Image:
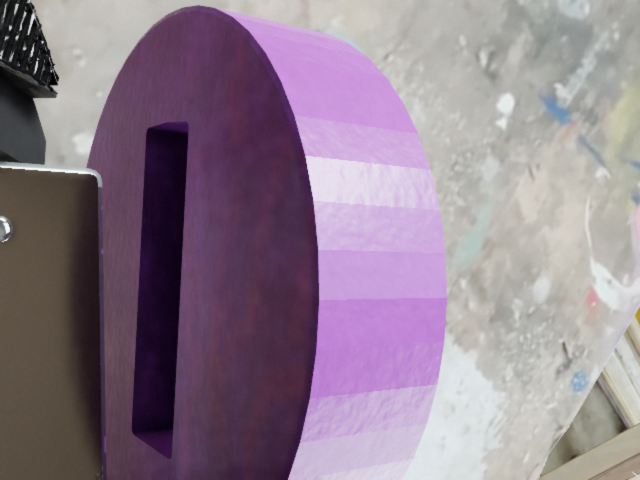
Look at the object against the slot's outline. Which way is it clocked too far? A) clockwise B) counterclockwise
B
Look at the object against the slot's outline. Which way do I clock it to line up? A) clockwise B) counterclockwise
A
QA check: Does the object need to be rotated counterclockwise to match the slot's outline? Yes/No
No
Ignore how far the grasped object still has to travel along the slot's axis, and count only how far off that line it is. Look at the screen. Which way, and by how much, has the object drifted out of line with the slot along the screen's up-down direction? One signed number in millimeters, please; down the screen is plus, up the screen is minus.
+12.1 mm
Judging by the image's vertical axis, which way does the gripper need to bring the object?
Up
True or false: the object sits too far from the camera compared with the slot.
True
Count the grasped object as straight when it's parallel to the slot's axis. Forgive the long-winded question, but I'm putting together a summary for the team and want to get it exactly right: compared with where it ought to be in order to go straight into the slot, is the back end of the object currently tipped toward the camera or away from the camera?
Toward
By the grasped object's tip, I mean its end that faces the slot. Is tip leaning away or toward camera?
away
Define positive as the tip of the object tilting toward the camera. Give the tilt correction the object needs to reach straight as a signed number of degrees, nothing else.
3
